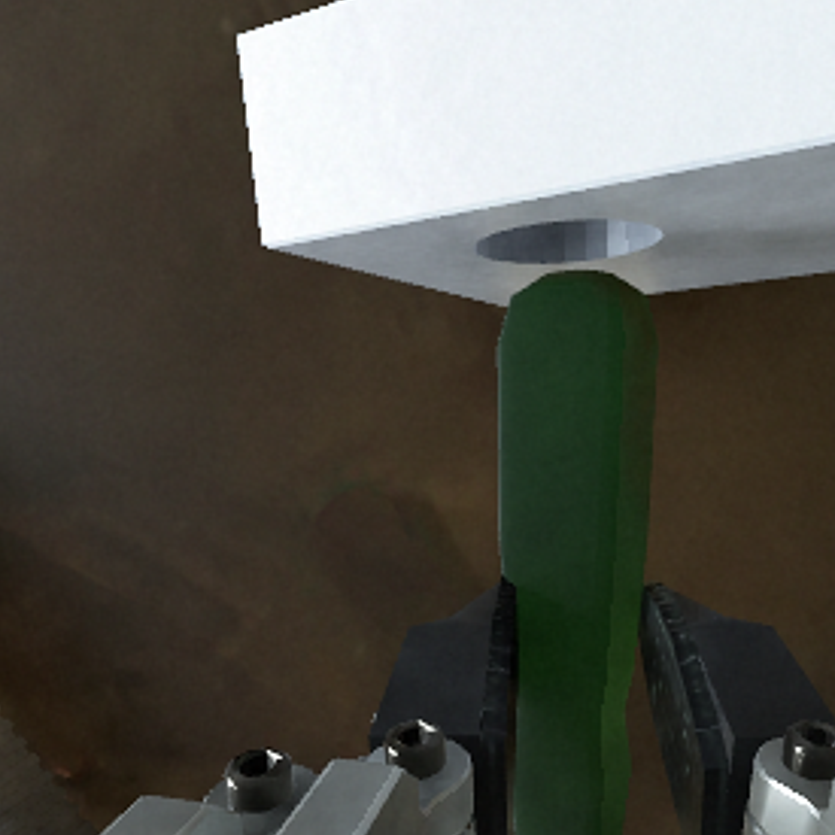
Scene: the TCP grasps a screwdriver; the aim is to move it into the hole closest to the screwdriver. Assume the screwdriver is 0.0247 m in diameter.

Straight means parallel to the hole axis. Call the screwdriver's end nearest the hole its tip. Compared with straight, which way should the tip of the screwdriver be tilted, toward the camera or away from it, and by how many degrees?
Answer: Toward the camera, 3°
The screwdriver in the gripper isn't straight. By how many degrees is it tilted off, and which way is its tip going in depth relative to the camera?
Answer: 3°, tip away from the camera
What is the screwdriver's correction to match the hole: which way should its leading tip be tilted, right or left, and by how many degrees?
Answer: Left, 5 degrees
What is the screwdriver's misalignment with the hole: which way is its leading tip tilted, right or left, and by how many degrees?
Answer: Right, 5 degrees
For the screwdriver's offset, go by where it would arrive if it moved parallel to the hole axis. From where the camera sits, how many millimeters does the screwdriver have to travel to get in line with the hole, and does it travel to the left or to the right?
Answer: 1.9 mm, to the left
